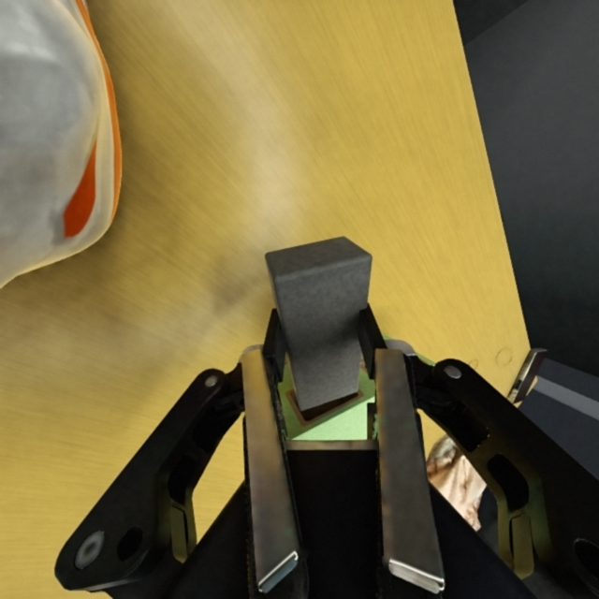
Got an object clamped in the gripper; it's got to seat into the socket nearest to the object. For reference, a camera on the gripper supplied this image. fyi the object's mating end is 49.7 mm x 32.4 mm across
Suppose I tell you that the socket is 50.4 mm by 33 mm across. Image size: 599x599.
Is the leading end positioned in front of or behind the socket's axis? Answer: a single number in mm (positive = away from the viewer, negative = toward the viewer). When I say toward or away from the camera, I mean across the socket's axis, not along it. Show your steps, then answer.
Leading end at (323, 384), socket at (323, 394)
Gap along the axis ≈ 7.5 mm
Pushed straight in, it lands at (323, 391)
Its miss has a component of 2.5 px away from the viewer
Scale that way ≈ 0.91 px/mm
Offset = 2.5 / 0.91 = 2.7 mm
Answer: 2.7
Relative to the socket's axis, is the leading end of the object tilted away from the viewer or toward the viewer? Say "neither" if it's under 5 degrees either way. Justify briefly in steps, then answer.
Leading end at (323, 384)
50 mm back along its center line: (320, 345)
If it were straight, that would be at (319, 334)
The difference has a component of 9.4 px toward the viewer
At about 0.73 px/mm, that's 9.4 / 0.73 = 12.9 mm
Its rear end leans asin(12.9 / 50) = 15° that way, so its leading end points away from the viewer
Answer: Away
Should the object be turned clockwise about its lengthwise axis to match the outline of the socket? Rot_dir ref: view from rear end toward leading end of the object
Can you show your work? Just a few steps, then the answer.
Across its leading end, its midline runs from (295, 393) to (349, 376)
Matched to the socket, that would run from (297, 398) to (346, 372)
So it's rolled about 11° clockwise
Answer: No
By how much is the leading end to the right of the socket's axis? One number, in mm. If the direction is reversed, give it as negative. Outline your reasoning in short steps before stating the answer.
Leading end at (323, 384), socket at (323, 394)
Gap along the axis ≈ 7.5 mm
Pushed straight in, it lands at (323, 391)
Its miss has a component of 0.5 px to the right
Scale that way ≈ 1.16 px/mm
Offset = 0.5 / 1.16 = 0.4 mm
Answer: 0.4
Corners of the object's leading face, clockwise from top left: (291, 377), (342, 362), (358, 392), (300, 412)
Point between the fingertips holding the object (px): (320, 315)
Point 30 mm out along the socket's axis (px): (321, 365)
